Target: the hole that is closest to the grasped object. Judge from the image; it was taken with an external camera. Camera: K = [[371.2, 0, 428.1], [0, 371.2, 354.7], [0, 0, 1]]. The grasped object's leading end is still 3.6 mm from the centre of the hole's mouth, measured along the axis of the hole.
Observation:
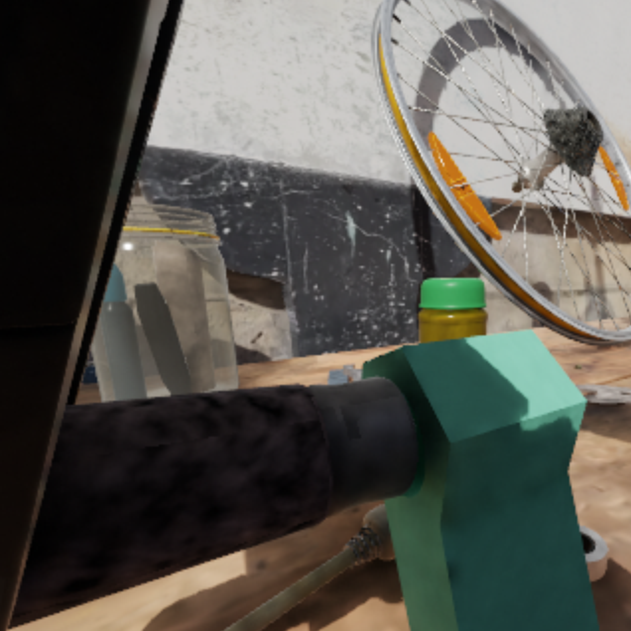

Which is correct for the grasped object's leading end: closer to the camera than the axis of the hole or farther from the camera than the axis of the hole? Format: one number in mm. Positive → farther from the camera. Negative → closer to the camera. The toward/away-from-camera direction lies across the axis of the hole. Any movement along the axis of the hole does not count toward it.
-6.0
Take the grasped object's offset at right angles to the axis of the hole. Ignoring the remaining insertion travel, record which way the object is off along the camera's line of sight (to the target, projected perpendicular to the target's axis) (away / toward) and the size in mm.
Toward, 6.0 mm
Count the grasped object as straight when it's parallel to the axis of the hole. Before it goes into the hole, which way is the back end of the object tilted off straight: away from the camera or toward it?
The back end is tilted 4° toward the camera.
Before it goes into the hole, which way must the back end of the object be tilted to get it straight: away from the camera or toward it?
The back end must be tilted 4° away from the camera.
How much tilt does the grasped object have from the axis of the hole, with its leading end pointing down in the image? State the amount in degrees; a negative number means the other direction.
2
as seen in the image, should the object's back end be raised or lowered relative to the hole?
it should be lowered.
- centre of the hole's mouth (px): [395, 439]
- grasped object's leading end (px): [389, 434]
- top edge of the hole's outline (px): [381, 385]
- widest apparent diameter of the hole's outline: 116 px
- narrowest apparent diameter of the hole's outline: 48 px
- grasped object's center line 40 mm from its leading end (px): [123, 493]
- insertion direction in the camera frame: [0.84, -0.12, 0.53]
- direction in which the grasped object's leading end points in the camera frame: [0.81, -0.07, 0.58]
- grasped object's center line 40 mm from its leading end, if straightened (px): [127, 504]
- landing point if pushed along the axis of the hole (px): [405, 430]
